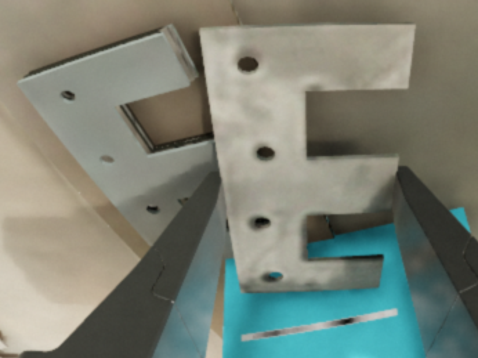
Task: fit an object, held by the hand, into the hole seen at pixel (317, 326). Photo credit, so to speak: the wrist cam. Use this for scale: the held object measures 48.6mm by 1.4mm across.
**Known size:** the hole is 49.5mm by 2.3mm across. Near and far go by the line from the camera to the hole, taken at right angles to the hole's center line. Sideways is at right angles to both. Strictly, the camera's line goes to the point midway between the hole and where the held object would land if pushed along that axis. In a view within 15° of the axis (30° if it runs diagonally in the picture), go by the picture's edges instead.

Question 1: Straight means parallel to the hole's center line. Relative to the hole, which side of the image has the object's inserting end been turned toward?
Left

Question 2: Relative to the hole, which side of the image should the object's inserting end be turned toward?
Right

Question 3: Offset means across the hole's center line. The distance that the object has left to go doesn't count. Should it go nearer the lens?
Yes

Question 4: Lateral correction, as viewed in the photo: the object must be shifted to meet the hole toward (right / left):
Left
